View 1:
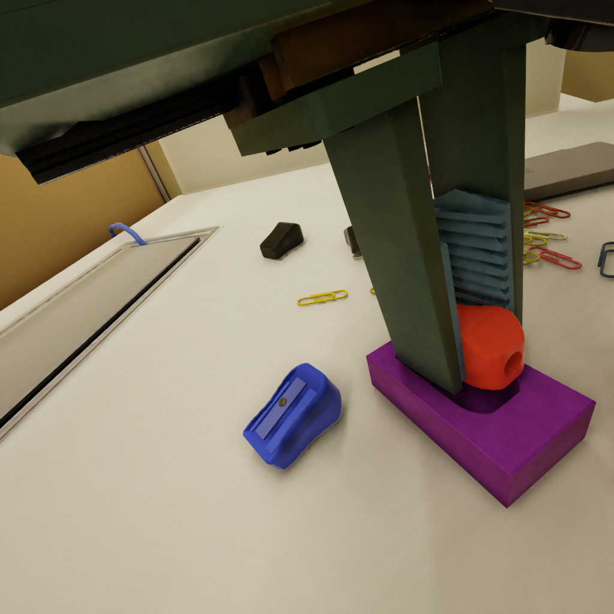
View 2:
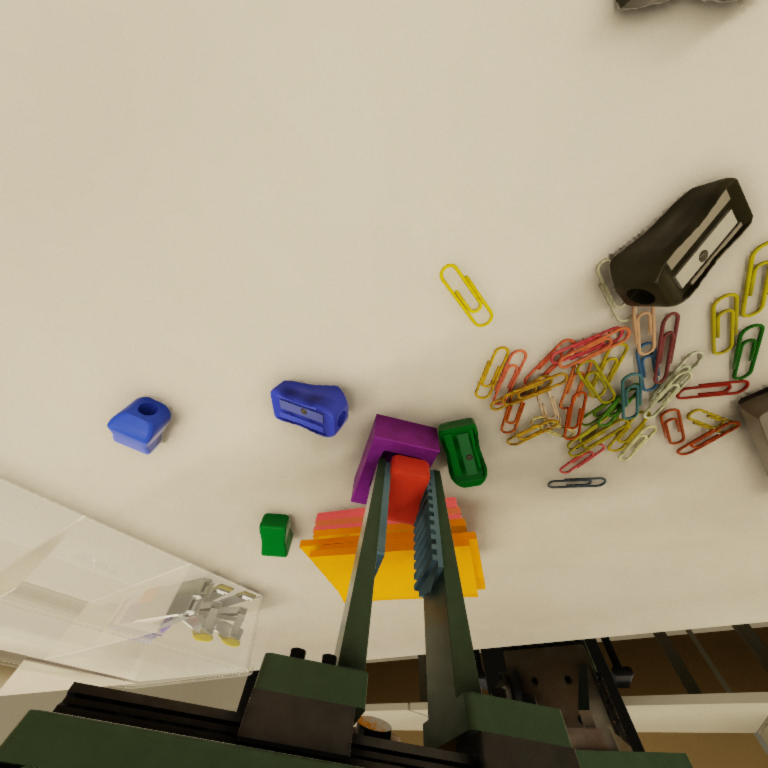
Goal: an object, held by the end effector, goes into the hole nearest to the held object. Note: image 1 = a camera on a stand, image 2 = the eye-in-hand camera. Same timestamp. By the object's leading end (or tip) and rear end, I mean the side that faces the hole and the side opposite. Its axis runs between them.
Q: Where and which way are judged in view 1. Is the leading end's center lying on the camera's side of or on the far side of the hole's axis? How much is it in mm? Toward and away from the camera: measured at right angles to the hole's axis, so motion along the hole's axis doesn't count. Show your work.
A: View 1: leading end at x=461, y=354, hole at x=454, y=368
View 2: leading end at x=402, y=479, hole at x=393, y=476
Let g be the gap along the axis, d the offset away from view 1's camera, and s the offset to the right in view 1
s ≈ 2.2 mm
In view 1 it looks 4.6 mm out along the axis: 0.69 g + 0.72 d - 0.01 s = 4.6
In view 2 it looks 1.6 mm out along the axis: 0.8 g - 0.26 d + 0.54 s = 1.6
Solving: g = 2.0 mm, d = 4.5 mm
=> far side, 4.5 mm
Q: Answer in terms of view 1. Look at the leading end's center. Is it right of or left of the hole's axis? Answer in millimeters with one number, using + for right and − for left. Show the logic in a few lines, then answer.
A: Leading end at x=461, y=354, hole at x=454, y=368
Gap along the axis ≈ 2.0 mm
Pushed straight in, it lands at x=461, y=359
Its miss has a component of 7.3 px right
Scale that way ≈ 3.29 px/mm
Offset = 7.3 / 3.29 = 2.2 mm
=> 2.2
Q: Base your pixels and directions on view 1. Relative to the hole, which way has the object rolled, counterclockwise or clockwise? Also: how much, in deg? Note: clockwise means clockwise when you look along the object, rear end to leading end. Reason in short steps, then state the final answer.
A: Across its leading end, its midline runs from x=422, y=334 to x=512, y=380
Matched to the hole, that would run from x=423, y=333 to x=511, y=382
So it's rolled about 3° counterclockwise
=> counterclockwise, 3°
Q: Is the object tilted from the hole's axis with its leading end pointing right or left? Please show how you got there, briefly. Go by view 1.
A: Leading end at x=461, y=354
10 mm back along its center line: x=459, y=332
If it were straight, that would be at x=461, y=332
The difference has a component of 2.1 px left
At about 3.45 px/mm, that's 2.1 / 3.45 = 0.6 mm
Its rear end leans asin(0.6 / 10) = 3° that way, so its leading end points right
=> right
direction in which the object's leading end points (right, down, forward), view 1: [0.31, 0.80, 0.51]
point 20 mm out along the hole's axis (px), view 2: x=392, y=511
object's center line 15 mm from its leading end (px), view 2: x=402, y=504
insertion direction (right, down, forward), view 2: [0.05, -0.57, 0.82]
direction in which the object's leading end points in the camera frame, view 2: [0.07, -0.52, 0.85]
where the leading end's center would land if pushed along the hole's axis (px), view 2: x=402, y=476
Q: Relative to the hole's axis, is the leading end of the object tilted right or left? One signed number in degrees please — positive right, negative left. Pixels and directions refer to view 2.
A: 1
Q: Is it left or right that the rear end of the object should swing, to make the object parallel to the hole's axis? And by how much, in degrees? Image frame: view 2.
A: right, 1°
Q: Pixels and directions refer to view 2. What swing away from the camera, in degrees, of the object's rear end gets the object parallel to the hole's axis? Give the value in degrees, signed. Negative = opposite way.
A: 3
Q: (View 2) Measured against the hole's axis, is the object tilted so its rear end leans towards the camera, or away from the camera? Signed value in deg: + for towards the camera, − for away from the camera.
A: 3
